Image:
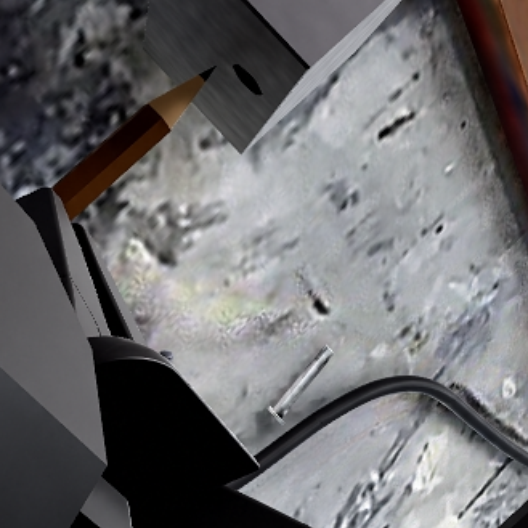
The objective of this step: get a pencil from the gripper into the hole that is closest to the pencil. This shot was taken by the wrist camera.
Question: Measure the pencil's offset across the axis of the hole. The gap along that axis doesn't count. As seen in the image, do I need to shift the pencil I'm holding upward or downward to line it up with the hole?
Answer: downward
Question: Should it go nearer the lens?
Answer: Yes
